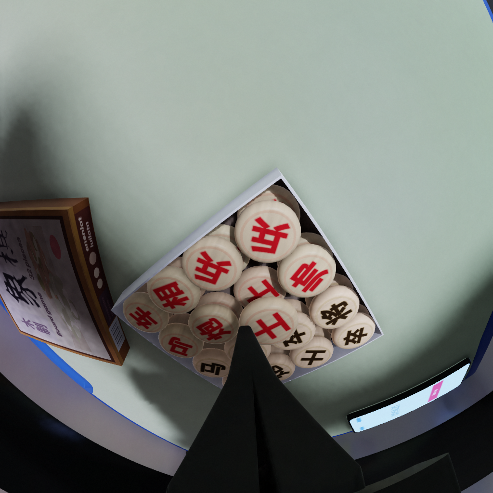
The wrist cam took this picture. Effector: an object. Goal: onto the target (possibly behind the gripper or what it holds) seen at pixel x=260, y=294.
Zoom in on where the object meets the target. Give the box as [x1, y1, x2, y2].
[220, 250, 320, 350]
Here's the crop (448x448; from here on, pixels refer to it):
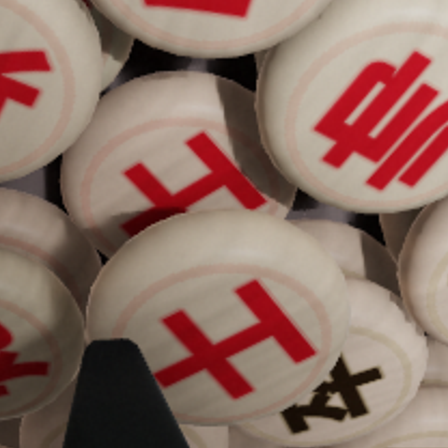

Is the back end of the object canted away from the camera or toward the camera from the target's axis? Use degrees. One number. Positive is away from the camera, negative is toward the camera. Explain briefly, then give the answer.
If it were straight, the object would be seen about 44° from end-on
It's seen about 41° from end-on
Its back end leans 44 - 41 = 3° toward the camera, so its leading end points away from the camera
=> -3

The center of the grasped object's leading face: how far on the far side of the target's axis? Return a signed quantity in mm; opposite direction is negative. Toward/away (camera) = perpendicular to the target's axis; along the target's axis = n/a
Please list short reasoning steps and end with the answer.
Leading end at [216, 296], target at [180, 199]
Gap along the axis ≈ 11.0 mm
Pushed straight on, it lands at [210, 228]
Its miss has a component of 30.8 px away from the camera
Scale that way ≈ 6.88 px/mm
Offset = 30.8 / 6.88 = 4.5 mm
=> +4.5

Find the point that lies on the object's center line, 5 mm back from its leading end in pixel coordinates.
[219, 328]

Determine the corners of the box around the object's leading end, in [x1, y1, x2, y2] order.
[95, 200, 335, 380]

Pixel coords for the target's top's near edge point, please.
[173, 106]

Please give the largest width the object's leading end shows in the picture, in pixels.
242 px

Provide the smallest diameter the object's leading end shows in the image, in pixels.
180 px

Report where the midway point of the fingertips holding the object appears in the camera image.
[109, 373]

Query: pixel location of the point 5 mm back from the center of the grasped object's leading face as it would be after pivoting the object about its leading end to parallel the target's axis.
[218, 330]
